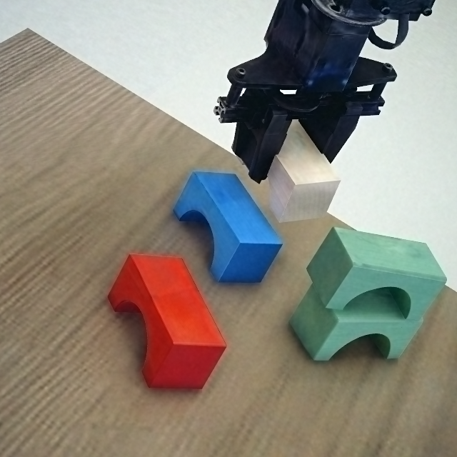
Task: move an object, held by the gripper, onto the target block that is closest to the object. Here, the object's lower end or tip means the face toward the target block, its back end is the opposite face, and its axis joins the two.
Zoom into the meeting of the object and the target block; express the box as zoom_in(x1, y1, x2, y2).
zoom_in(170, 110, 410, 350)
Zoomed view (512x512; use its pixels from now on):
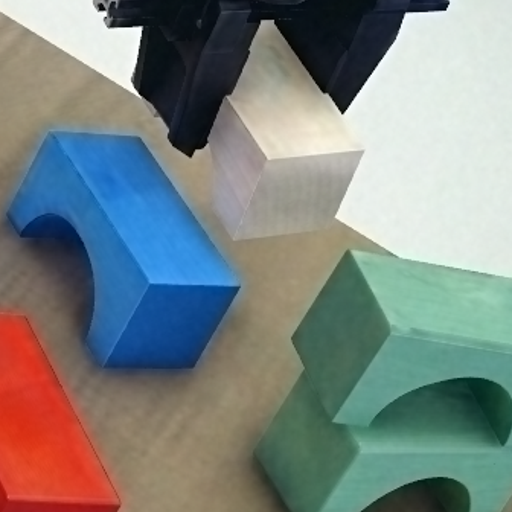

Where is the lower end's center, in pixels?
(229,153)

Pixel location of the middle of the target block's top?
(144,205)

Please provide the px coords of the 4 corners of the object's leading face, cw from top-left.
(129,80), (225,71), (332,229), (232,242)

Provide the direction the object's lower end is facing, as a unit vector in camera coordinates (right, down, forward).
[-0.28, 0.71, 0.65]

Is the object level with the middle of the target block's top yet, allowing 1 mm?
No

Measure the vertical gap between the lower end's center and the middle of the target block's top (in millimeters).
9.6 mm

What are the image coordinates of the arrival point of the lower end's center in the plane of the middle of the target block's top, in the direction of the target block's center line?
(213,182)

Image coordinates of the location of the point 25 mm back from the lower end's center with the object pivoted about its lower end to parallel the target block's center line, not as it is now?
(272,78)

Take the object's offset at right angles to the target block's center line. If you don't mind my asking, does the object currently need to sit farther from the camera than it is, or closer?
closer

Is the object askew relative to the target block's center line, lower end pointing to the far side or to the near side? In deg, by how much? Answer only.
Far side, 10°

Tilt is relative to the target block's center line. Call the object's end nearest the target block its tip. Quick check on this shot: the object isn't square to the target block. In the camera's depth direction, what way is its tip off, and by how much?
Away from the camera, 10°

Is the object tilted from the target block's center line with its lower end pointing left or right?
Right

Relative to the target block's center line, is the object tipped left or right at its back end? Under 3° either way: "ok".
Left
